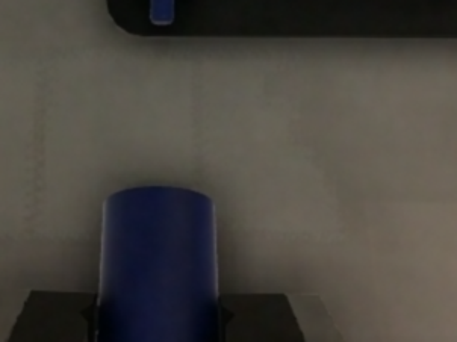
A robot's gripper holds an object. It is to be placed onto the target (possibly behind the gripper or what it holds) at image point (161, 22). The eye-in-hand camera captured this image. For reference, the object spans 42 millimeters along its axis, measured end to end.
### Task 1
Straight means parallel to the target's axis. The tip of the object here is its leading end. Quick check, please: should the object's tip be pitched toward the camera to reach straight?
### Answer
Yes

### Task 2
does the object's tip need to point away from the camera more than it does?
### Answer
no
